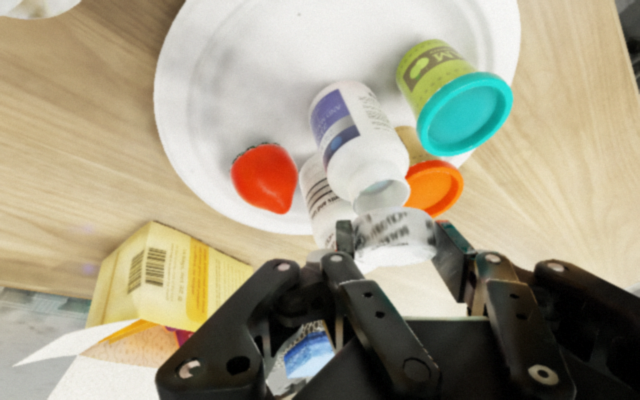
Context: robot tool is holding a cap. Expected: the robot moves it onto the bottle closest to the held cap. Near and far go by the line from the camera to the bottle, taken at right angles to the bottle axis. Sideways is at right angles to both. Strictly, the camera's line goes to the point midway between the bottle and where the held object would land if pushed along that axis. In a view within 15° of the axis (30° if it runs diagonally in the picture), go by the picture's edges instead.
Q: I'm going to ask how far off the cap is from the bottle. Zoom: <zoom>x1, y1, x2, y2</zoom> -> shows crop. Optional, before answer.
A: <zoom>330, 150, 460, 280</zoom>
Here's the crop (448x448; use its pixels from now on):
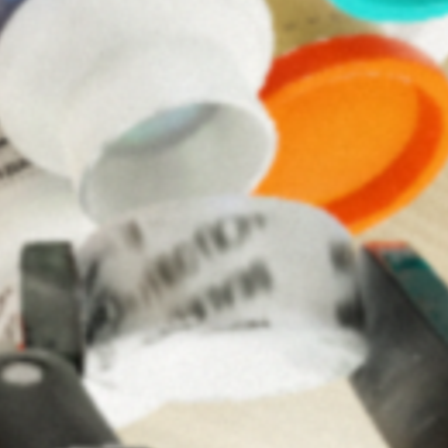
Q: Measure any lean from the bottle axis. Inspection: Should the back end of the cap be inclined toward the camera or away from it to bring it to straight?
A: The back end should be inclined 11° toward the camera.
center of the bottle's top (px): (177, 171)
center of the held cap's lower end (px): (210, 245)
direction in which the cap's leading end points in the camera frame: [0.00, -0.91, 0.42]
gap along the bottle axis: 14.2 mm
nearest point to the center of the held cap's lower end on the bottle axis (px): (210, 245)
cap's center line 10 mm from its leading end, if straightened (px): (235, 302)
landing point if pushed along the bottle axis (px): (177, 172)
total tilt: 21°
